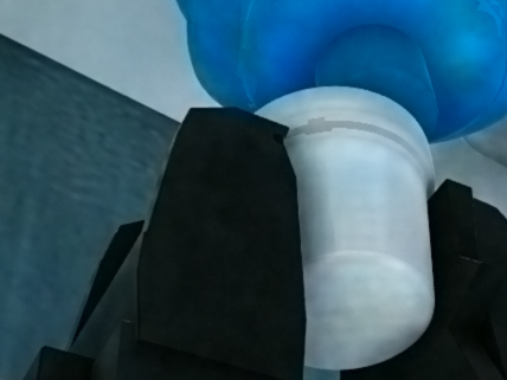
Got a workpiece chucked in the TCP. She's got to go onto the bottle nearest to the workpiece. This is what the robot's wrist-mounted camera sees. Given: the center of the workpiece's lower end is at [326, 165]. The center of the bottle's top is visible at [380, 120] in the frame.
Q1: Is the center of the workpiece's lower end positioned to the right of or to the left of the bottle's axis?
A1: left
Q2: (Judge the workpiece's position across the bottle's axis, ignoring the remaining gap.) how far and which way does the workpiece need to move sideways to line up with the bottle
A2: 7 mm right
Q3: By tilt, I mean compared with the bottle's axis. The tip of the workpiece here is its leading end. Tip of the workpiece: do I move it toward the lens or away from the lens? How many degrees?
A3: Away from the lens, 7°
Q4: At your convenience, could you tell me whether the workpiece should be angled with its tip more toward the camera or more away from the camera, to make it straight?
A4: Away
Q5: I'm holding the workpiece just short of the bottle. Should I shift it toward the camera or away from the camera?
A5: I should shift it away from the camera.
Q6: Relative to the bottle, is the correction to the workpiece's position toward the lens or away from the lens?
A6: Away from the lens
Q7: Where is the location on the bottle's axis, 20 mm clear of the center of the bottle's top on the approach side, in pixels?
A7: [397, 212]
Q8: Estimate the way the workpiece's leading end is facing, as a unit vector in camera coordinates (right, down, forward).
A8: [-0.08, -0.69, 0.72]
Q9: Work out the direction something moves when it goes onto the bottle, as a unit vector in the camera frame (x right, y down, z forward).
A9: [-0.05, -0.60, 0.80]
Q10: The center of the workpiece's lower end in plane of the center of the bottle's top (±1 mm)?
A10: no
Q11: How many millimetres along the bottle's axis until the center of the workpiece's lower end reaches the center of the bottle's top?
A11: 12 mm
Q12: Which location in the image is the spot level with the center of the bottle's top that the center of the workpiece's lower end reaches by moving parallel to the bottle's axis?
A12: [320, 111]
